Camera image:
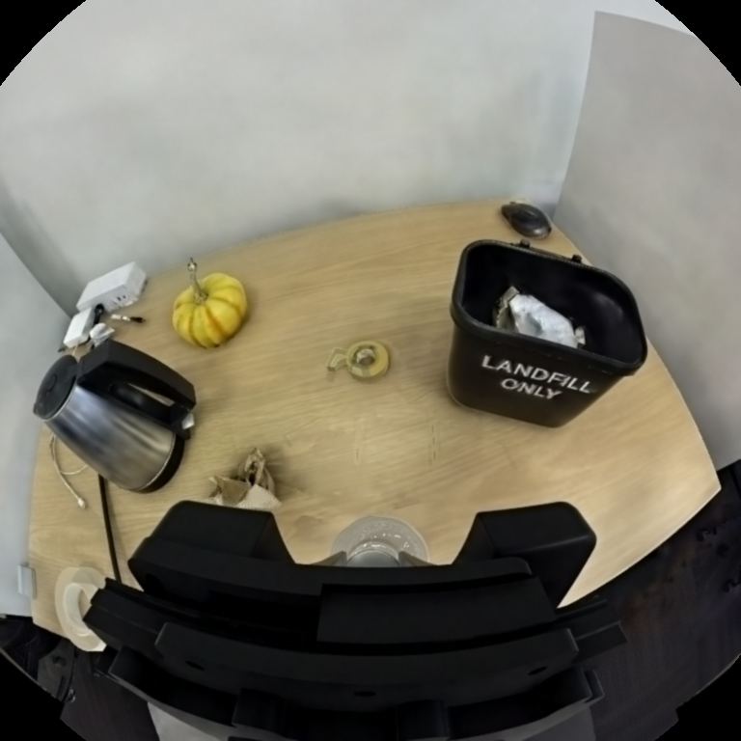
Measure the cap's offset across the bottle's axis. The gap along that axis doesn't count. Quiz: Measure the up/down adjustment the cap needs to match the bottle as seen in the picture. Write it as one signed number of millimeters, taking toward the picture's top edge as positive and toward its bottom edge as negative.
+5.2 mm
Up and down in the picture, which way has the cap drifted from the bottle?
Down
